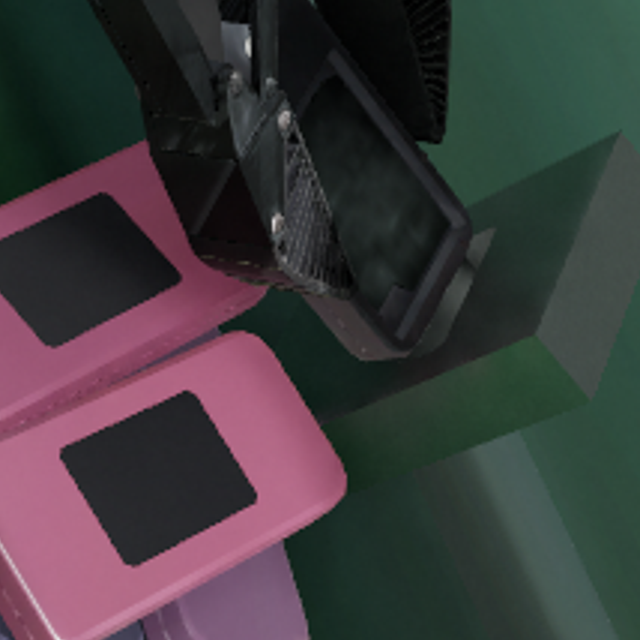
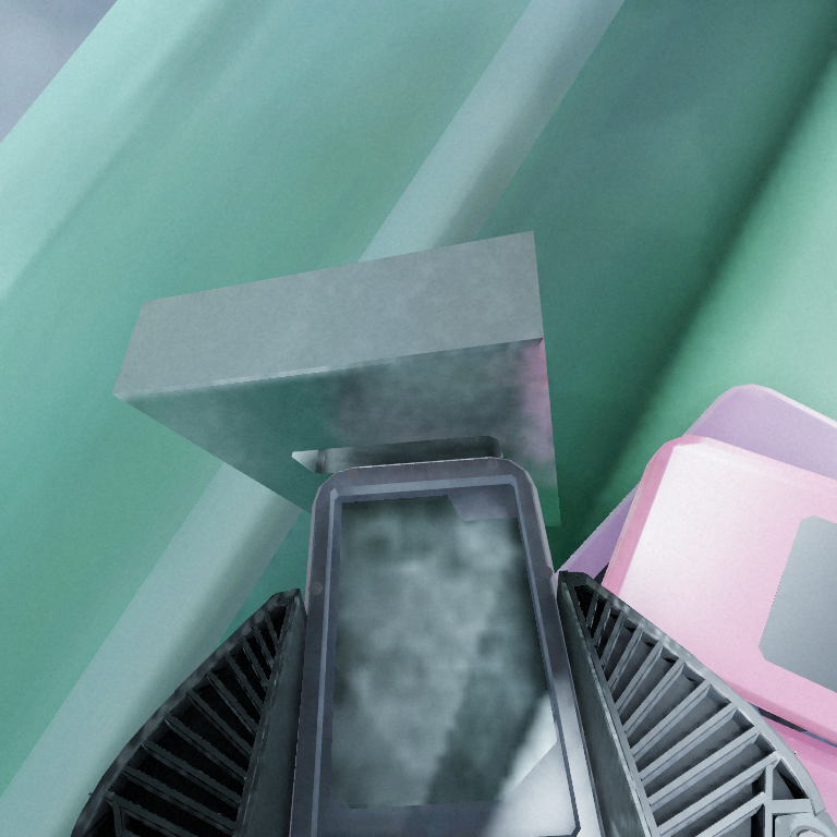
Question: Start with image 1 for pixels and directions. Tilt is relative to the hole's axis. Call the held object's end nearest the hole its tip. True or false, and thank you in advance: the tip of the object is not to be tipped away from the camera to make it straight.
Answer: True
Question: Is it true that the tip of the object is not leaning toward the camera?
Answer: Yes
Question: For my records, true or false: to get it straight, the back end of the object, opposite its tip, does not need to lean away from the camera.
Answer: False
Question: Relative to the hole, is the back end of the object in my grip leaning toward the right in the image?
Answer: Yes
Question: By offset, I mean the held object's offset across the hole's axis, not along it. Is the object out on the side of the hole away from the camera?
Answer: No
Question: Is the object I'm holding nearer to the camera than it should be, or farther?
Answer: It's nearer than it should be.
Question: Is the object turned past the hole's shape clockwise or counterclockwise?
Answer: clockwise
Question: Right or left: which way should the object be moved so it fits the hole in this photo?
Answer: right
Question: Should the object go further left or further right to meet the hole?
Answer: right
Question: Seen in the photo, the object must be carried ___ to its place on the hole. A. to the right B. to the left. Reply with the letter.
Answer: A
